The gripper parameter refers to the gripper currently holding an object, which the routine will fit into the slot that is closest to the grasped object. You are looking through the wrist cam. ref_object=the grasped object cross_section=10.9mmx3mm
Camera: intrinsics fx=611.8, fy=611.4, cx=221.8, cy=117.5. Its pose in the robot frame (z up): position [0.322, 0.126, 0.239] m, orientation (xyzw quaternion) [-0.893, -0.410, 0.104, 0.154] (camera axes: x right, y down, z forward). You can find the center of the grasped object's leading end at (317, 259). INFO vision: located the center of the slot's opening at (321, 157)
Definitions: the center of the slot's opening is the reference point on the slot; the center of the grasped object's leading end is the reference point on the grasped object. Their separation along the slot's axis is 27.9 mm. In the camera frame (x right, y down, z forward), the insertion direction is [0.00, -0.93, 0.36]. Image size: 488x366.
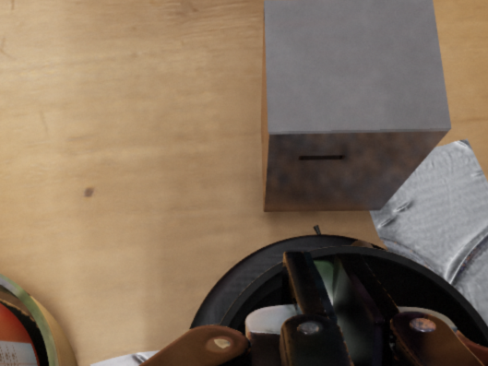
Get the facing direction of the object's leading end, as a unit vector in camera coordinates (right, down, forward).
[0.00, -0.98, 0.22]

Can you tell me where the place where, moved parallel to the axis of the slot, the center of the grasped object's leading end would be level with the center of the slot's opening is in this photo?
(311, 163)

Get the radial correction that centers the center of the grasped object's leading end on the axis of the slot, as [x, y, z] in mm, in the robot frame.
[1.6, 1.9, 5.2]

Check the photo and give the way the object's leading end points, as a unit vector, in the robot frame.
[-0.75, 0.64, 0.15]

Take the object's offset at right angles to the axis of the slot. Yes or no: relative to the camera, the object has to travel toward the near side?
Yes

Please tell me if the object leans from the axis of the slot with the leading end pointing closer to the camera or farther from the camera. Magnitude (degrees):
8° closer

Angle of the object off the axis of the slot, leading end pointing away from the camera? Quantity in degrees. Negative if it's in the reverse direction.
-8

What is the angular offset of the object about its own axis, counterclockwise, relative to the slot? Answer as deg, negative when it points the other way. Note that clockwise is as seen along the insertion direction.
-3
